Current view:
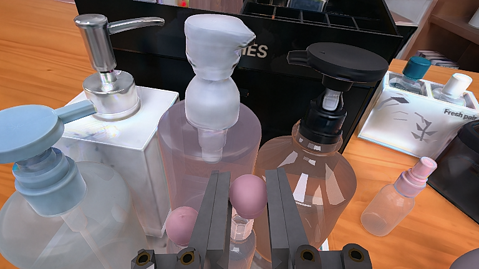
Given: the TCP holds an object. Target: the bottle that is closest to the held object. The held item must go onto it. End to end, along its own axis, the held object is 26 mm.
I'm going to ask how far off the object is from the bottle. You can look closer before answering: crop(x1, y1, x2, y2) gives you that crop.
crop(190, 140, 290, 240)
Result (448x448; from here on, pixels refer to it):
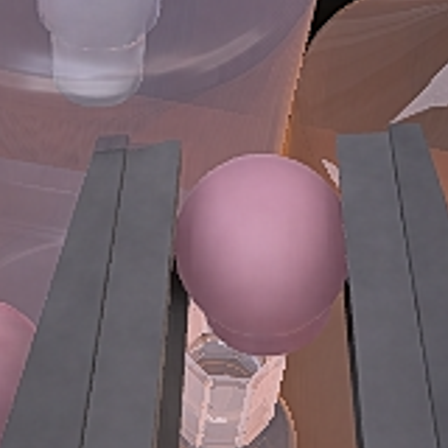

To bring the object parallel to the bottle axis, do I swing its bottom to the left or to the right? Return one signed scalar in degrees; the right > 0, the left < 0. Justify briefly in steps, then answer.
Bottom at [267, 302]
20 mm back along its center line: [260, 210]
If it were straight, that would be at [284, 221]
The difference has a component of 25.7 px to the left
At about 7.25 px/mm, that's 25.7 / 7.25 = 3.5 mm
Its back end leans asin(3.5 / 20) = 10° that way, so its bottom points to the right
=> -10

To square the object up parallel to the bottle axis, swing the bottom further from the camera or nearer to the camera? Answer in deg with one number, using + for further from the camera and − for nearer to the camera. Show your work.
Bottom at [267, 302]
20 mm back along its center line: [260, 210]
If it were straight, that would be at [284, 221]
The difference has a component of 8.2 px further from the camera
At about 5.87 px/mm, that's 8.2 / 5.87 = 1.4 mm
Its back end leans asin(1.4 / 20) = 4° that way, so its bottom points nearer to the camera
=> +4

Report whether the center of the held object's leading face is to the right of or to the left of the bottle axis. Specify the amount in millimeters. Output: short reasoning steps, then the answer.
Bottom at [267, 302], bottle at [230, 331]
Gap along the axis ≈ 8.6 mm
Pushed straight on, it lands at [261, 332]
Its miss has a component of 29.9 px to the right
Scale that way ≈ 6.49 px/mm
Offset = 29.9 / 6.49 = 4.6 mm
=> 4.6 mm right

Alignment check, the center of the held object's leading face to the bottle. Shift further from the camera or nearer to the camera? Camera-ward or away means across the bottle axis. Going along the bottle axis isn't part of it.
nearer

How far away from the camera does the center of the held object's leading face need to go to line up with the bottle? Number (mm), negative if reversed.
-0.9

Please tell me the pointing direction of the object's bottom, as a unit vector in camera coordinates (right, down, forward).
[0.07, 0.81, 0.58]

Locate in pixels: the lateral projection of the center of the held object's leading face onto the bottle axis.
[236, 301]
